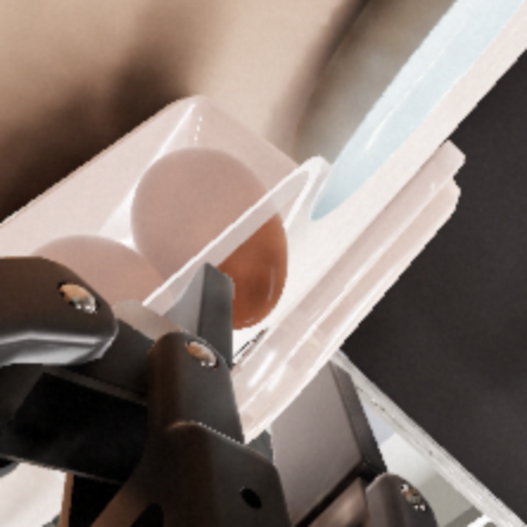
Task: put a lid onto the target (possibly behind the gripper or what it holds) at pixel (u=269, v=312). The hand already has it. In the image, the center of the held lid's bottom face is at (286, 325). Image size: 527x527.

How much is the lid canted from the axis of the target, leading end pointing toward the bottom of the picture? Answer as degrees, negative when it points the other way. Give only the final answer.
+1
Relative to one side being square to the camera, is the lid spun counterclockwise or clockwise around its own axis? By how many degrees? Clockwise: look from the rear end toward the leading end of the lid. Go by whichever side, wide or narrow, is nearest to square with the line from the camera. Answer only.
clockwise, 31°
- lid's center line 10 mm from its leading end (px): (313, 349)
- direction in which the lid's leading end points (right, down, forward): [-0.74, -0.67, 0.03]
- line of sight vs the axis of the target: 86°
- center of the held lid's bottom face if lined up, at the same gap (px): (284, 326)
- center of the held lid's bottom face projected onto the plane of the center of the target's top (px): (271, 311)
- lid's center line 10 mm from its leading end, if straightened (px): (312, 349)
